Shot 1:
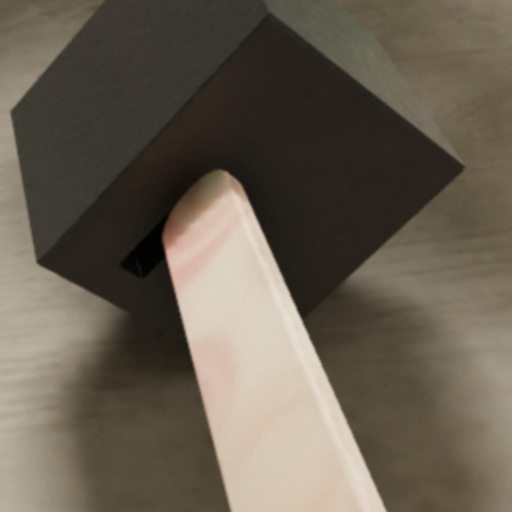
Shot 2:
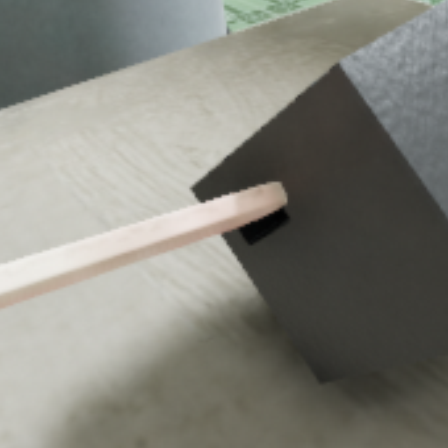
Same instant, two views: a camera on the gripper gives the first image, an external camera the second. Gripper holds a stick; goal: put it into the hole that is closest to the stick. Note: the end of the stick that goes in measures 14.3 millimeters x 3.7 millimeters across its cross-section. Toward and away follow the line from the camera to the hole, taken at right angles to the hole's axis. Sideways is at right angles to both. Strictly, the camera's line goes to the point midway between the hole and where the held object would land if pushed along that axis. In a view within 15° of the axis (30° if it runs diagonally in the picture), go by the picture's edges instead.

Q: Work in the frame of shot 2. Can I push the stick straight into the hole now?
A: Not yet. Tilt the stick's rear end 12° down in the image and 7° away from the camera, pivoting on its leading end. Shift the stick 2 mm down in the image and 10 mm away from the camera. Then guide it straight in.
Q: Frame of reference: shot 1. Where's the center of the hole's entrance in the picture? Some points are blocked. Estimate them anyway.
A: [162, 239]
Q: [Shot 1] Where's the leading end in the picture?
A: [196, 196]
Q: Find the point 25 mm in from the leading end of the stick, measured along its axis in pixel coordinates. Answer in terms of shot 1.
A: [220, 271]
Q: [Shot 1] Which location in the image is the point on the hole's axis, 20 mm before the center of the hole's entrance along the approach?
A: [189, 323]
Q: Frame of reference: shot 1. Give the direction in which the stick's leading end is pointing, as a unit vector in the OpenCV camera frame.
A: [-0.13, -0.44, 0.89]
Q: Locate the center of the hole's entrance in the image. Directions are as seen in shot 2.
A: [261, 222]
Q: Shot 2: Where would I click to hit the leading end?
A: [274, 198]
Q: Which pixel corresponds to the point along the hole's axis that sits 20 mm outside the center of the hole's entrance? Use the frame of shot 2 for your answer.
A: [179, 278]
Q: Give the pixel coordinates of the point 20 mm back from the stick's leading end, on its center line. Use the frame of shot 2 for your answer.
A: [181, 229]
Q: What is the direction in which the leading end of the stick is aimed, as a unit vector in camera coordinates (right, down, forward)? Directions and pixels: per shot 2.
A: [0.78, -0.20, 0.60]
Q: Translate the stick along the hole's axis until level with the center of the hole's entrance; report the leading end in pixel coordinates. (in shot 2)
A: [281, 194]
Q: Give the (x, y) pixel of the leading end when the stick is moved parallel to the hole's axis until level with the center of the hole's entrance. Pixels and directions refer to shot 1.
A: [193, 190]
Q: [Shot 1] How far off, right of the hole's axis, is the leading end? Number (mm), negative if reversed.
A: 7
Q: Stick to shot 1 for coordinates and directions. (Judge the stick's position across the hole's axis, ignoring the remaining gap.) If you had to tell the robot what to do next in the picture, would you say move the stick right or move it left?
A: I'd say move it left.
